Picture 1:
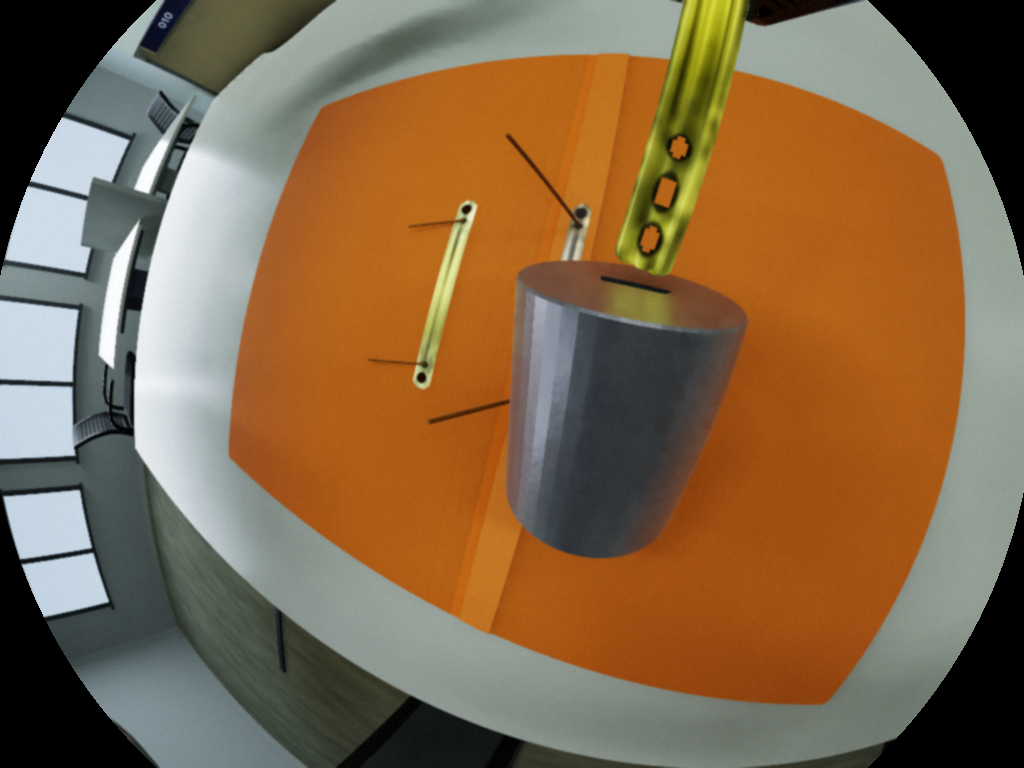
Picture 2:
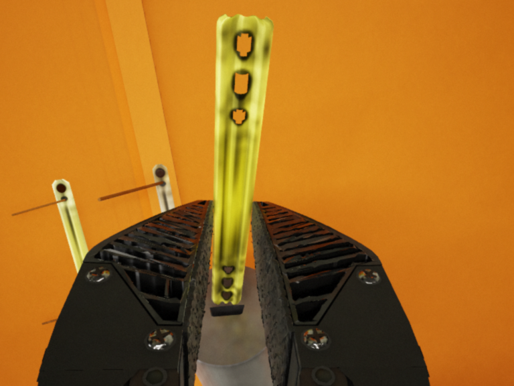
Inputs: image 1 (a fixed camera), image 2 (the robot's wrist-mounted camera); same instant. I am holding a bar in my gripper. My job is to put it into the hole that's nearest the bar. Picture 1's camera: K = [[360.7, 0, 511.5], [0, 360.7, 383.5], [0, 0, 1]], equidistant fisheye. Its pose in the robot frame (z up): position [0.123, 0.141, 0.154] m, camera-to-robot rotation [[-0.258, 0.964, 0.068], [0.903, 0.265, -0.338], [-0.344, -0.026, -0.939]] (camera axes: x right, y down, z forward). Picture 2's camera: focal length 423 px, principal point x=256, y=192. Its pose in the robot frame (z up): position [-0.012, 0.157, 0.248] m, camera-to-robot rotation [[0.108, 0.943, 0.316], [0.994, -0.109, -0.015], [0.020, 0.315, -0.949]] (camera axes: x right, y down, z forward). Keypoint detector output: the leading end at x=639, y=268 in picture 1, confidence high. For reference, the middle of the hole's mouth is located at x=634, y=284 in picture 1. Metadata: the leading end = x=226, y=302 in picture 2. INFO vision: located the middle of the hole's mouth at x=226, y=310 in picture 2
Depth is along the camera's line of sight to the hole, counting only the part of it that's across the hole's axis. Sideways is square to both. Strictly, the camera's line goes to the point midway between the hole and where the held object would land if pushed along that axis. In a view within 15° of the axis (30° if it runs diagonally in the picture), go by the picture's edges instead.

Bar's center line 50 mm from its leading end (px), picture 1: x=702, y=61
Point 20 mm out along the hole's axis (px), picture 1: x=647, y=194
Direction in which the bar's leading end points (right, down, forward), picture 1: [-0.21, 0.79, 0.57]
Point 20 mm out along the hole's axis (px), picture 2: x=219, y=288
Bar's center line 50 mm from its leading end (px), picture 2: x=230, y=238
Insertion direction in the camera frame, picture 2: [0.10, 0.68, 0.73]
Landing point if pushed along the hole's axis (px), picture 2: x=227, y=306
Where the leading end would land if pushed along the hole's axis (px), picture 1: x=637, y=283

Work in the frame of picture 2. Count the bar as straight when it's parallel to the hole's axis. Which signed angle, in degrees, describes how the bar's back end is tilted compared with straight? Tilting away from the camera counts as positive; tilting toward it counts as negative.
-4°

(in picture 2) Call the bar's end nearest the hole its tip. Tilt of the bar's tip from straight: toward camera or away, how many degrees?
Away, 4°

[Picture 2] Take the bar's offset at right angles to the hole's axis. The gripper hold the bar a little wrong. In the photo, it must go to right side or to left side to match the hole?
Left side

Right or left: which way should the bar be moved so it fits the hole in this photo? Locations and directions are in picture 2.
left

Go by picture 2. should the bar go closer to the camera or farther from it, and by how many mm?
closer to the camera, 2.0 mm

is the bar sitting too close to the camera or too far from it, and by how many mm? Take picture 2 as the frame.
too far from the camera, 2.0 mm

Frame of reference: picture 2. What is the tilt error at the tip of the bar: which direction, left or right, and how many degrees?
Left, 10°

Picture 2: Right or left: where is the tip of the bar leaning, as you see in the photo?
left

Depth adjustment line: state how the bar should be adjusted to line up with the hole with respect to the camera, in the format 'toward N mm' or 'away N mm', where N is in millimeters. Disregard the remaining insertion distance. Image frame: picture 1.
toward 2.1 mm

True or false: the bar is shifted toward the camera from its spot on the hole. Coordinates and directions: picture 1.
False
